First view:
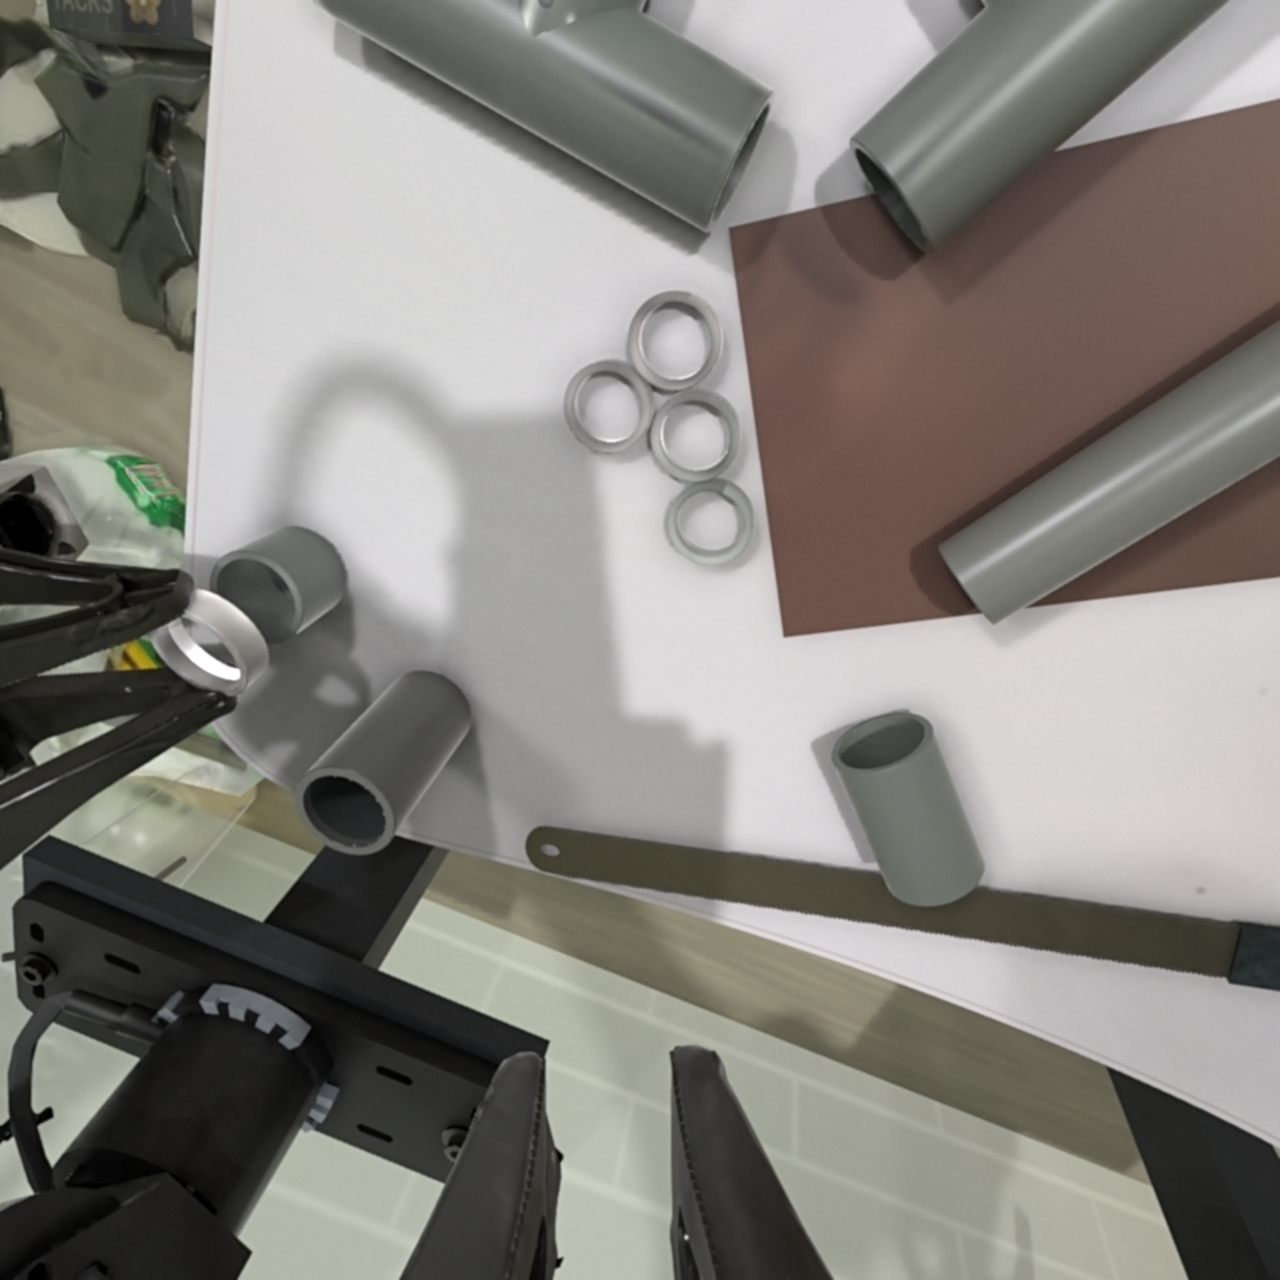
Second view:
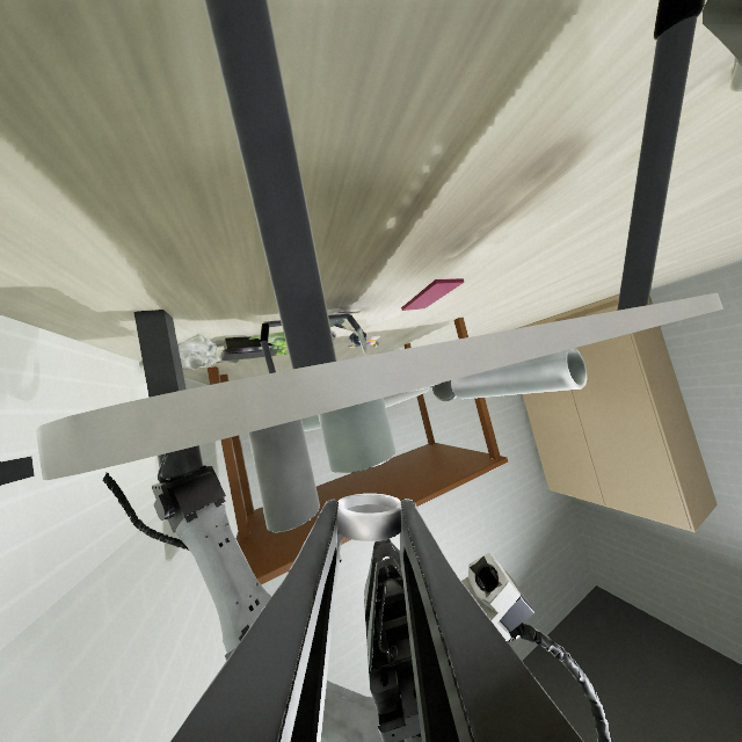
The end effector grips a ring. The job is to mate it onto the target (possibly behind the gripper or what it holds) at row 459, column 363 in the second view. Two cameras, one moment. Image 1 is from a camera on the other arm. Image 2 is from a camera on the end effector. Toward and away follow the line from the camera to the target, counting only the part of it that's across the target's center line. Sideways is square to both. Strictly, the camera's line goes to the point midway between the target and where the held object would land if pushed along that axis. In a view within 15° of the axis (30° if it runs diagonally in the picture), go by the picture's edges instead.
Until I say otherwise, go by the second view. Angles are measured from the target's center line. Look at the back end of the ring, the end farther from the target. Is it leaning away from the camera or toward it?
Toward it

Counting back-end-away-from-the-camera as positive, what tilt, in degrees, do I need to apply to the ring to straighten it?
7 degrees

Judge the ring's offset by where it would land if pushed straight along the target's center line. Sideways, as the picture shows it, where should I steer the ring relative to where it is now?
Further right

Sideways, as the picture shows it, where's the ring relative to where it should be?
Too far left

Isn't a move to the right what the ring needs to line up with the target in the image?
Yes

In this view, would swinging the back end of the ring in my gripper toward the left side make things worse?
Yes

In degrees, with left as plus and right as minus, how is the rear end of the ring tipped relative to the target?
+14°

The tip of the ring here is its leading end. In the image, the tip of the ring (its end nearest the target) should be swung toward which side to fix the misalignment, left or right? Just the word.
left

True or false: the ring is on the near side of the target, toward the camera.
False
